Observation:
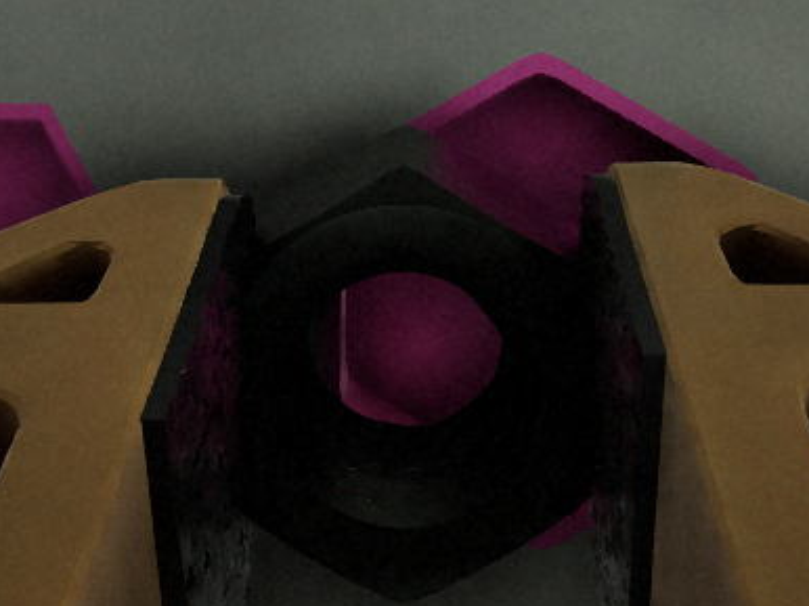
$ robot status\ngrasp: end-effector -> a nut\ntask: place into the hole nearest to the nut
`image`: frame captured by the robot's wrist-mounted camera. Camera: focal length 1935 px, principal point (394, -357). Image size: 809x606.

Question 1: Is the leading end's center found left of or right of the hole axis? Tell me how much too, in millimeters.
7.0 mm left
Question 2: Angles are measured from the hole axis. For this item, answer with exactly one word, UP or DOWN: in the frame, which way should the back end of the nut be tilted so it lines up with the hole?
UP
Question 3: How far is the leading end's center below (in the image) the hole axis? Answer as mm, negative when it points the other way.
+0.1
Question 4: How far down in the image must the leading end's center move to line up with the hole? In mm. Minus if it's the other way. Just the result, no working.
-0.1
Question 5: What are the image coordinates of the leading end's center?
(406, 317)
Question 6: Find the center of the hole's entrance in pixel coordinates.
(541, 298)
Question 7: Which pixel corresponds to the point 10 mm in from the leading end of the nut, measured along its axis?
(404, 387)
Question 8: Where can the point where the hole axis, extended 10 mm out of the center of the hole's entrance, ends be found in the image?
(553, 354)
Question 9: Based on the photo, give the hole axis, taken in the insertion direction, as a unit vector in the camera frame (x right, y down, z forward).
[0.02, 0.08, 1.00]
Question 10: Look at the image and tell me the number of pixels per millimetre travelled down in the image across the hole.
19.6
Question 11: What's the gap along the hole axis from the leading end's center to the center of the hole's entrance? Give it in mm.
Hard to tell when looking along the axis: about 0 to 11 mm. A side view would help.
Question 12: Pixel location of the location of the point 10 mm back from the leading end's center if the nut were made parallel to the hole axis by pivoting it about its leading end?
(403, 377)
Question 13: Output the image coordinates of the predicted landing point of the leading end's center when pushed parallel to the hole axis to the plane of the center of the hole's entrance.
(406, 301)
